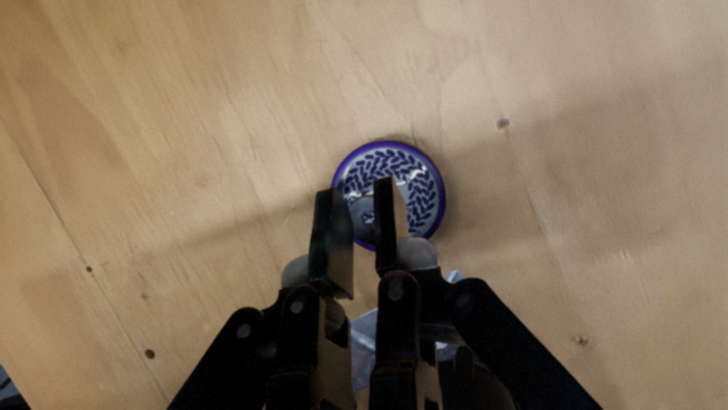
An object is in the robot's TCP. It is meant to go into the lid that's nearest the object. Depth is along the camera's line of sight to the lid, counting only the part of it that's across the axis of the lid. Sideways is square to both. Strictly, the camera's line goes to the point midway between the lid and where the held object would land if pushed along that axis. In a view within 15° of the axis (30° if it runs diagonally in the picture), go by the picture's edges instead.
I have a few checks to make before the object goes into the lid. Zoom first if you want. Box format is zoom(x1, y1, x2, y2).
zoom(290, 80, 510, 300)
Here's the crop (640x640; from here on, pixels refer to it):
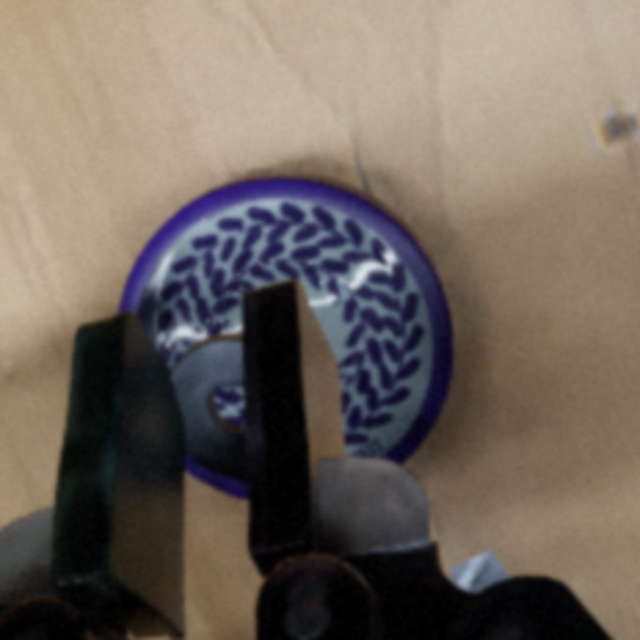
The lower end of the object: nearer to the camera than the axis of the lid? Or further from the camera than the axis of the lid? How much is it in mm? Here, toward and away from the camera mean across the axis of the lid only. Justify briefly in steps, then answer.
Leading end at (239, 402), lid at (280, 349)
Gap along the axis ≈ 61.3 mm
Pushed straight in, it lands at (293, 304)
Its miss has a component of 45.6 px nearer to the camera
Scale that way ≈ 5.03 px/mm
Offset = 45.6 / 5.03 = 9.1 mm
=> Nearer, 9.1 mm
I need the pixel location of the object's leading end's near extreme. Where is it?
(271, 341)
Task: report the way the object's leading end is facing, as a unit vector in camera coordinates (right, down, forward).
[0.20, -0.33, 0.92]
